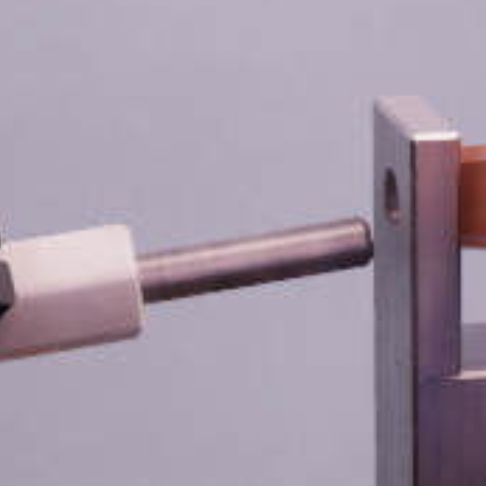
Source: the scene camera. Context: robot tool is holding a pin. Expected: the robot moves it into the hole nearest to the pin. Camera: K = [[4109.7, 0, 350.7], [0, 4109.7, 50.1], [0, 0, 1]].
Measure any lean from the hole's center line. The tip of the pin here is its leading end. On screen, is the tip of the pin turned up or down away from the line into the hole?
up
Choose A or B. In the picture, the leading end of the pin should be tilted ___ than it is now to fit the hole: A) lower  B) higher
A
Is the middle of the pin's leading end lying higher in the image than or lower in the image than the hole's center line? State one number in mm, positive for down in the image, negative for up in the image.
+4.6
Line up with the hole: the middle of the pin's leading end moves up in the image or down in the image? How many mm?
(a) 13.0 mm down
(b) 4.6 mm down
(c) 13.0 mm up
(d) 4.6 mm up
d
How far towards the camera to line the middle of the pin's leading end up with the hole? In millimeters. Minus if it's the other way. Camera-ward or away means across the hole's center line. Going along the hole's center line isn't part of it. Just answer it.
+1.3
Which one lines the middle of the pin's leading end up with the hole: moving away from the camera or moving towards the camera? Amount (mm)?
1.3 mm towards
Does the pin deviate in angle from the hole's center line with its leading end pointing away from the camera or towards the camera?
towards
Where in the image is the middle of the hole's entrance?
(393, 199)
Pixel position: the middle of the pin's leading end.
(370, 239)
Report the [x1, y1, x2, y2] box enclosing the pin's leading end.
[365, 214, 375, 264]
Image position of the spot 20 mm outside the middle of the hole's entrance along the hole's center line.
(226, 210)
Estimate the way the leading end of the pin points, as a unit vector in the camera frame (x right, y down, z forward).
[0.98, -0.16, 0.12]
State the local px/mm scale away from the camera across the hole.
1.9
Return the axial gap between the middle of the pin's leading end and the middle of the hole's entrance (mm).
2.8
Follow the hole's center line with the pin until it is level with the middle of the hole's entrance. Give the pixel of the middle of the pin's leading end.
(393, 238)
